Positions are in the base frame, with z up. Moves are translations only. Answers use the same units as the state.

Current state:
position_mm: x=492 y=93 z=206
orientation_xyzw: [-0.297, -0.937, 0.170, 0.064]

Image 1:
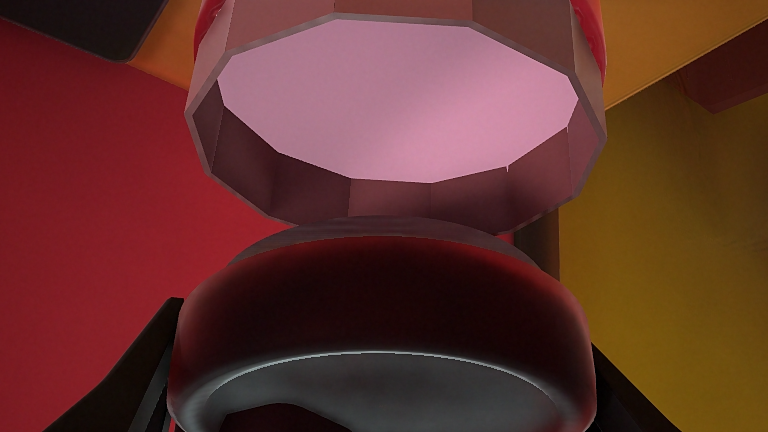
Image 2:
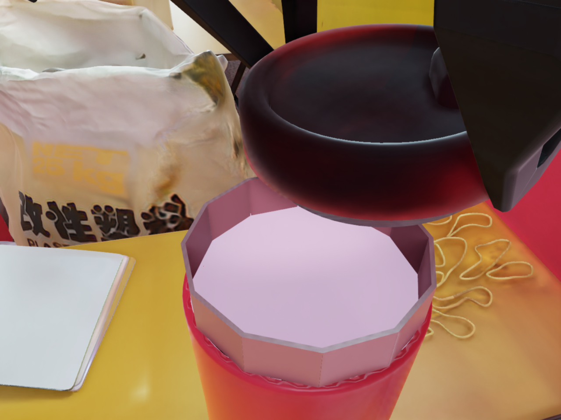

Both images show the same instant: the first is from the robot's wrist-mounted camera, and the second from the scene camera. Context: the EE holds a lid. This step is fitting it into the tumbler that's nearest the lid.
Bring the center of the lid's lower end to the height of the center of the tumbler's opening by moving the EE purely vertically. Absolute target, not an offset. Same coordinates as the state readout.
x=492 y=93 z=189

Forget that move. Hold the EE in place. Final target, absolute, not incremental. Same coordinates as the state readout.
x=492 y=93 z=206
